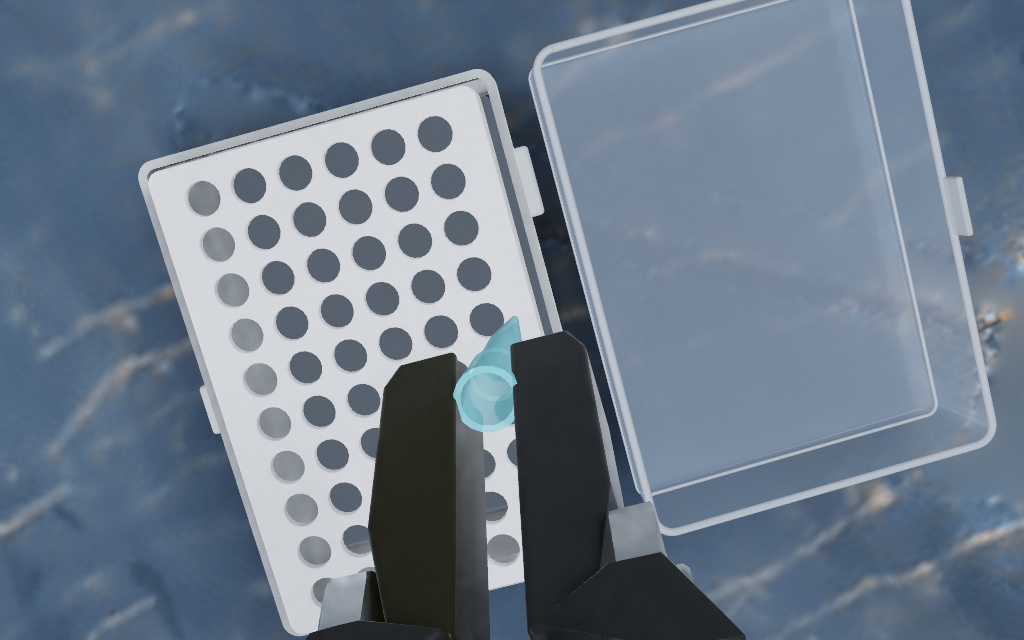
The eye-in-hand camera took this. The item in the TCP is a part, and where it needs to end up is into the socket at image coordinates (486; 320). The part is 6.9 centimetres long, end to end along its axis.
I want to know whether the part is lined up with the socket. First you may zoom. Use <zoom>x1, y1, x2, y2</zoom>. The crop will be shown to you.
<zoom>430, 220, 580, 370</zoom>
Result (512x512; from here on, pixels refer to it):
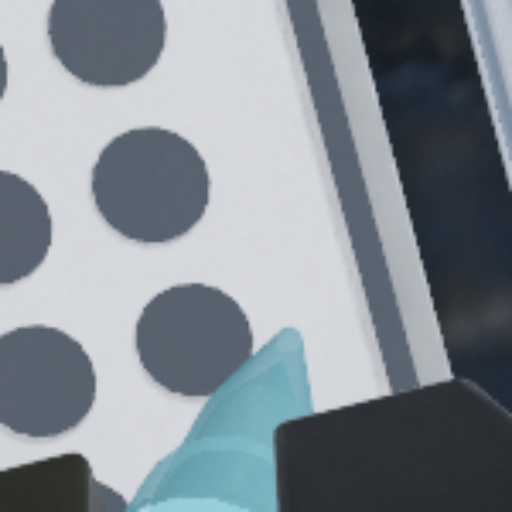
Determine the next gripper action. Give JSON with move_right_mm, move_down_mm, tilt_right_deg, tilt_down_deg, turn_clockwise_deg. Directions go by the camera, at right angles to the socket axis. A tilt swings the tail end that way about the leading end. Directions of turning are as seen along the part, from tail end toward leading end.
{"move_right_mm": -6.8, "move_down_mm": 3.4, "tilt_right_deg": 1, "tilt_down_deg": 1, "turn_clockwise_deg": 0}
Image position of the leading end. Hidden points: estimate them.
(289, 340)
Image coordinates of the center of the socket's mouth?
(193, 343)
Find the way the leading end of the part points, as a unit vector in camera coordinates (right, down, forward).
[0.06, -0.15, 0.99]
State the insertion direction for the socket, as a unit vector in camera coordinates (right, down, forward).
[0.03, -0.16, 0.99]
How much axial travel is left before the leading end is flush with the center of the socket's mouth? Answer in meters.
Can't tell exactly from nearly end-on: probably 0.0020 to 0.0260 m. A side view would help.
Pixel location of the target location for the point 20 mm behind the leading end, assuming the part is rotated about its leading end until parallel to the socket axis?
(278, 400)
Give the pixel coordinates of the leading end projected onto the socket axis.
(175, 395)
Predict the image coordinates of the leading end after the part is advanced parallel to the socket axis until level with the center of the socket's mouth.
(297, 292)
